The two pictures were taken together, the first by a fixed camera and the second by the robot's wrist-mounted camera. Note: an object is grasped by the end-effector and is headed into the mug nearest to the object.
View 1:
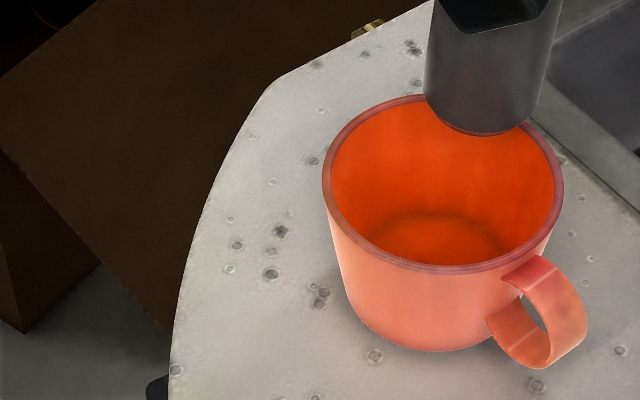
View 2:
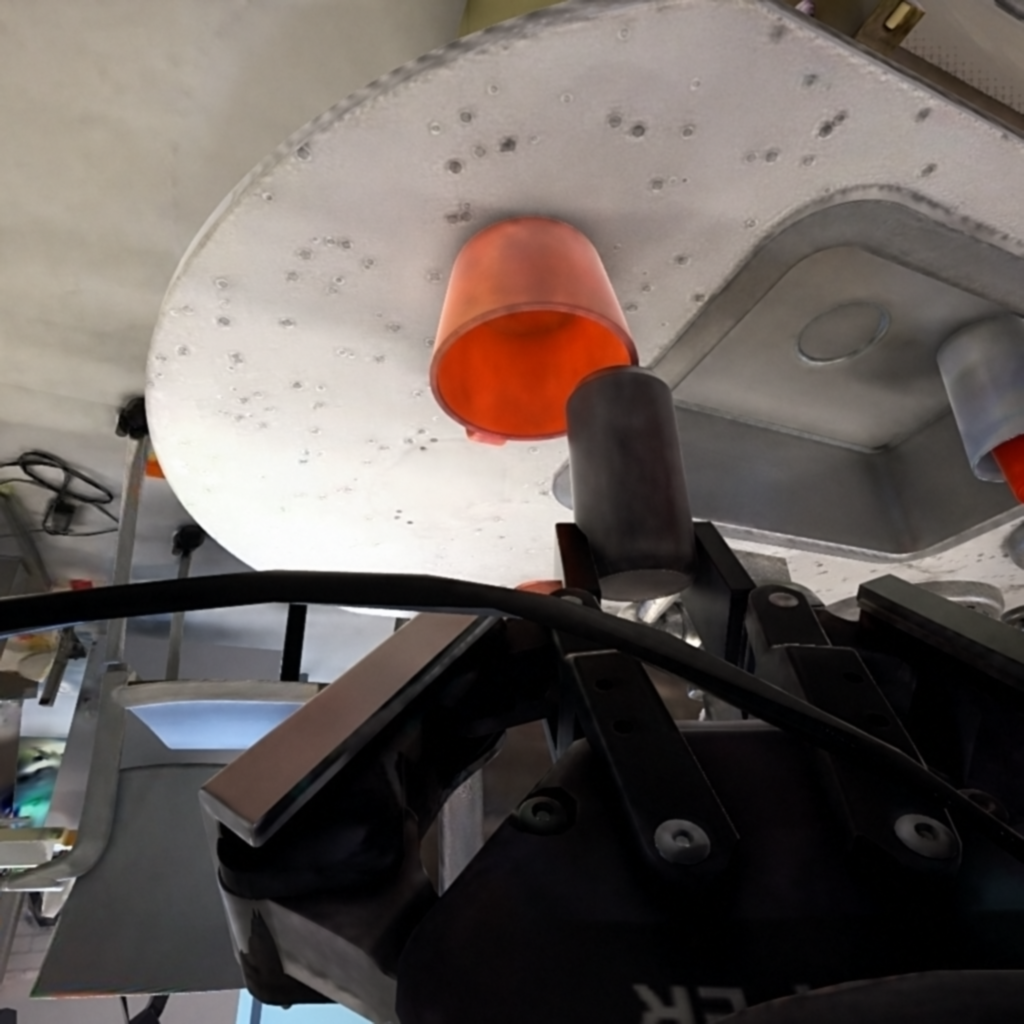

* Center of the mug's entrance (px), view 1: (442, 177)
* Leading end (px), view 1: (477, 100)
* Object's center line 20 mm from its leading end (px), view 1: (489, 41)
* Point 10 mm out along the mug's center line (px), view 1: (445, 148)
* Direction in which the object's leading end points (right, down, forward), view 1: [-0.06, 0.62, 0.78]
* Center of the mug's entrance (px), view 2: (534, 382)
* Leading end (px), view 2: (616, 391)
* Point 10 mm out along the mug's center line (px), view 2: (536, 411)
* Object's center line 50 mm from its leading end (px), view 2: (637, 567)
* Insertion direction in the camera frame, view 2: [-0.04, -0.88, 0.48]
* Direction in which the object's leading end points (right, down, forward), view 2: [-0.03, -0.91, 0.42]
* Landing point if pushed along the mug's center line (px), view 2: (614, 374)
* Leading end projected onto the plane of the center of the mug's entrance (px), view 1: (475, 117)

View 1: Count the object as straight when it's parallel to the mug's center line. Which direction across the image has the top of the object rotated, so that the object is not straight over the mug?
Right

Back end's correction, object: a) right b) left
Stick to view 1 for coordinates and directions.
b

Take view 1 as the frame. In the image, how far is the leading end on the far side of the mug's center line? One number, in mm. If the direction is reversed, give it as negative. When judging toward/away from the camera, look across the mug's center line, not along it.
21

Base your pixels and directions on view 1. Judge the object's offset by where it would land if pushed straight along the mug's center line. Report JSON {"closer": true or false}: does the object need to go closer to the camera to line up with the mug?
{"closer": true}

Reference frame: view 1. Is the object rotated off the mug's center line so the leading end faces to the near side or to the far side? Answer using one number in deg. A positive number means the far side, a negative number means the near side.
2

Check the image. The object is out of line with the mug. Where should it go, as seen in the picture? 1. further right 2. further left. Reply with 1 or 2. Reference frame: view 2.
2
